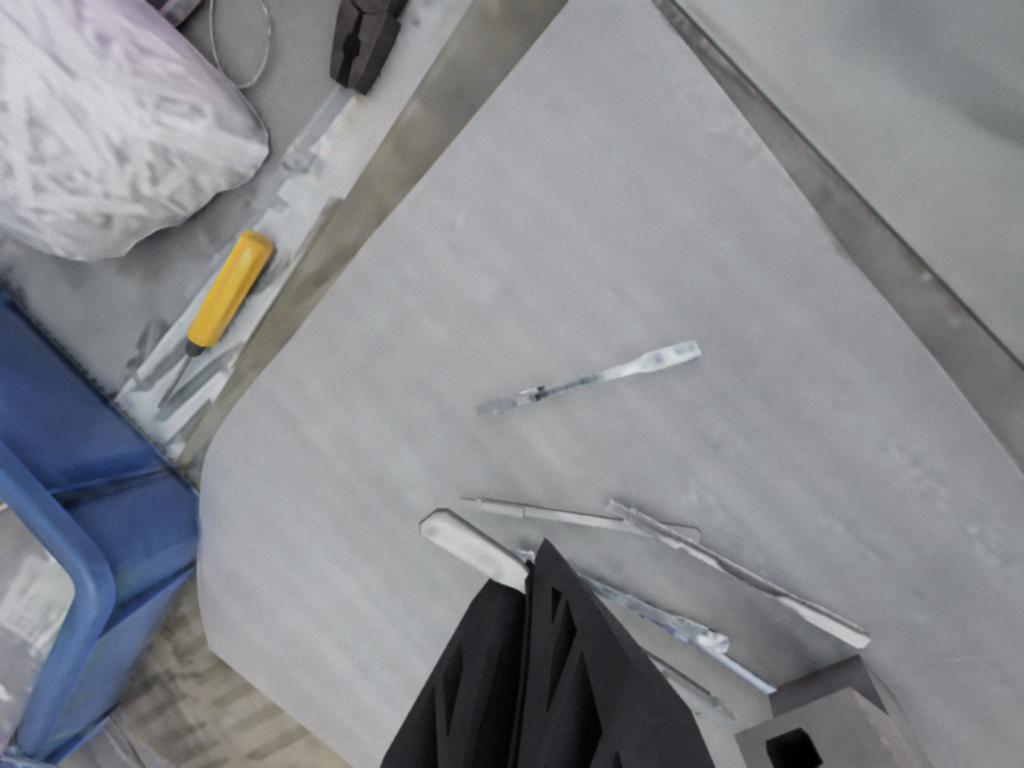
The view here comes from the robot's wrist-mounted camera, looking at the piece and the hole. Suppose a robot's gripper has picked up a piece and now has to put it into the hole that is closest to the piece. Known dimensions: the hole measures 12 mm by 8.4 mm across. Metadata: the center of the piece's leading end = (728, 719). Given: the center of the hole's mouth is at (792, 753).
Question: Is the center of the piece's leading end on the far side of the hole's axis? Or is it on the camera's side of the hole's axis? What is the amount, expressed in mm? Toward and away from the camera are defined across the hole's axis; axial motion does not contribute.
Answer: far side, 5.4 mm
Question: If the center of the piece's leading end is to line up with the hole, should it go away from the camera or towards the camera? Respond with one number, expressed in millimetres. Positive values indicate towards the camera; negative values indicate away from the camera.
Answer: 5.4
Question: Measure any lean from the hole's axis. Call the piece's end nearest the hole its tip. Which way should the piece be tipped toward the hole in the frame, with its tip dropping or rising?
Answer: rising
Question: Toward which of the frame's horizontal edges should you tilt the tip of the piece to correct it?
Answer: Toward the top edge
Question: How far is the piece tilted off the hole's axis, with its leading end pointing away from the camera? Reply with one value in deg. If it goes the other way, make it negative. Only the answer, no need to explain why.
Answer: -4
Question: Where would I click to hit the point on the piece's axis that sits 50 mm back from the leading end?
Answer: (610, 642)
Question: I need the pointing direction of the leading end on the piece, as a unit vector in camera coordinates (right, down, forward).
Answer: [0.70, 0.61, 0.37]
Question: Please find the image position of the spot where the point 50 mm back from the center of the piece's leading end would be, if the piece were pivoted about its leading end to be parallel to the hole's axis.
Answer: (618, 664)
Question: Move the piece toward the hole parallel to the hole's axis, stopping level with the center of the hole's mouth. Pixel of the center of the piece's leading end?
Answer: (772, 741)
